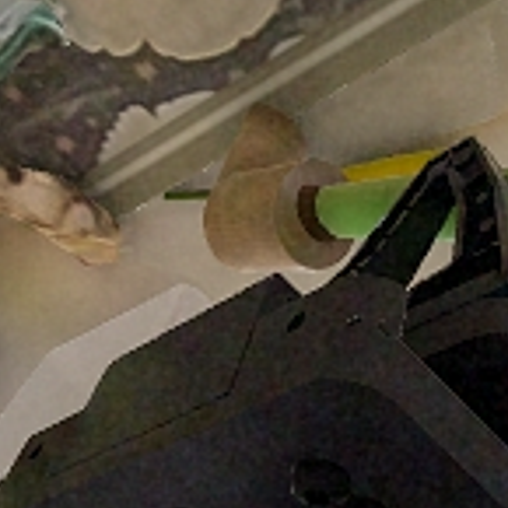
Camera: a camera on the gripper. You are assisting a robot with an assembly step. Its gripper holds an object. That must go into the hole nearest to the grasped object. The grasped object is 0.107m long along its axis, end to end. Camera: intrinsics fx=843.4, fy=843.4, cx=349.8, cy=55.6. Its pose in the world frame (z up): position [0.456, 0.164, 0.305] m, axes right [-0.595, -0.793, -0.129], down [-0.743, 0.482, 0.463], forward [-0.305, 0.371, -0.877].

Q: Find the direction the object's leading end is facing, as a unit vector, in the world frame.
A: [-0.07, 0.82, -0.57]
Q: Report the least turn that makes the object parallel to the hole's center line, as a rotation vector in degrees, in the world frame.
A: [6, -2, -3]
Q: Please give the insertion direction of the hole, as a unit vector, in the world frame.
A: [0.00, 0.88, -0.48]
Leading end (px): (330, 212)
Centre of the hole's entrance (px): (318, 213)
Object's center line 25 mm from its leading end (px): (381, 209)
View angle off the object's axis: 31°
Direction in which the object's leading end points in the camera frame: [-0.54, 0.18, 0.82]
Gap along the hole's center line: 5.0 mm
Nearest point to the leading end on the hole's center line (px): (329, 212)
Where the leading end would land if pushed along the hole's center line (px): (319, 213)
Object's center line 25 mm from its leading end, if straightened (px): (391, 206)
